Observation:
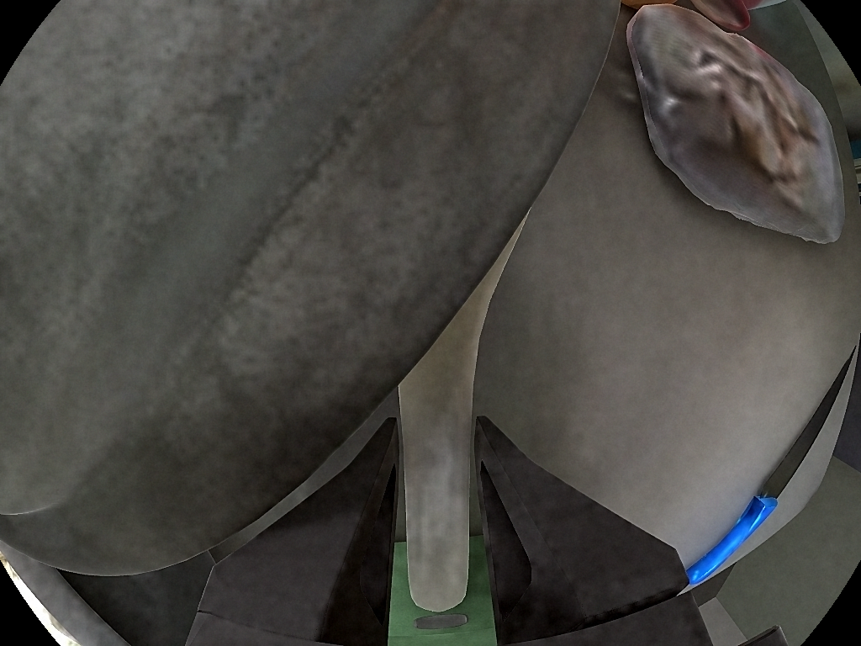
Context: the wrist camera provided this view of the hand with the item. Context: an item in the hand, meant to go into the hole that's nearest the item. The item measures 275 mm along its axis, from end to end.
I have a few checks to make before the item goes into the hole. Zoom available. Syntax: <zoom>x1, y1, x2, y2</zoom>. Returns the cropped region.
<zoom>350, 476, 520, 646</zoom>
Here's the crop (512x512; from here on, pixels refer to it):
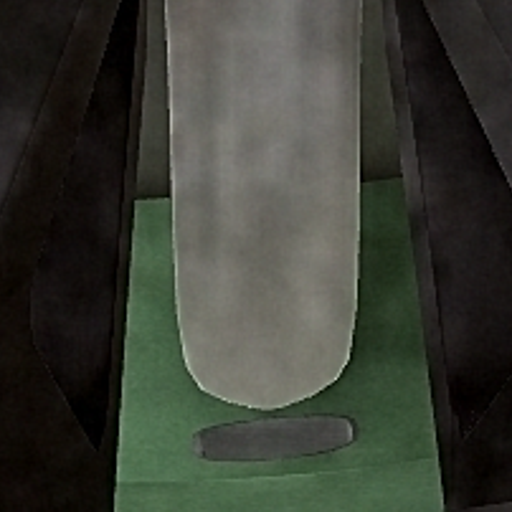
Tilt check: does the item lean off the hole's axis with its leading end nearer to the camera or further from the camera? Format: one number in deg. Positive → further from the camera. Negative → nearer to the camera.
+1
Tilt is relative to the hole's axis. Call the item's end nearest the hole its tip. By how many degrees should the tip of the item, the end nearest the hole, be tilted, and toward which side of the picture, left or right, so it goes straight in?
3° to the right
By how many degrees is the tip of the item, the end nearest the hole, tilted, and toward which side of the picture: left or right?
3° to the left
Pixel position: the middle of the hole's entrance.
[275, 438]
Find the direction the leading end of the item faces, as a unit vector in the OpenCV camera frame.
[0.02, 0.98, 0.19]
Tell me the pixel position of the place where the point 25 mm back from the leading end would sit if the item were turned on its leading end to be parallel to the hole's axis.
[258, 308]
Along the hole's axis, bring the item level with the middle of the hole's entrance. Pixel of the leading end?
[274, 439]
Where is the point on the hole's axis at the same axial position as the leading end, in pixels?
[269, 389]
